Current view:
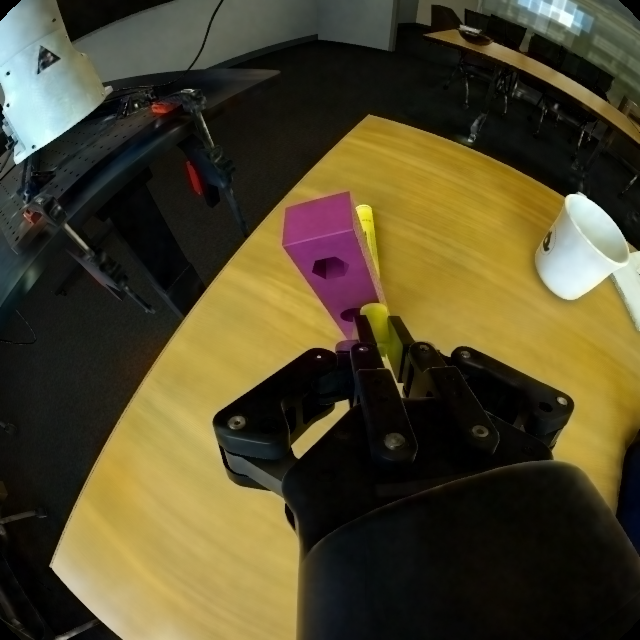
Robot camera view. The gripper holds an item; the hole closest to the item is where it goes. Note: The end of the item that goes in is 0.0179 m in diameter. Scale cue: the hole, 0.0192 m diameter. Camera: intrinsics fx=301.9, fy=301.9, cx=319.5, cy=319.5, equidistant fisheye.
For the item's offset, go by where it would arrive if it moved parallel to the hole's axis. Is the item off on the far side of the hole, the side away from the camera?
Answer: No
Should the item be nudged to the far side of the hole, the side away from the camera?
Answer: Yes
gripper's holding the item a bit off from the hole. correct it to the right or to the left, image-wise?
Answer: to the left
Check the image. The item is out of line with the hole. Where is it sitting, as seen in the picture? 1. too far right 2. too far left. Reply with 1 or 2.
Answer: 1
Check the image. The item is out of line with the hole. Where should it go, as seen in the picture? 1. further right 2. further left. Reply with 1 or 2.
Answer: 2
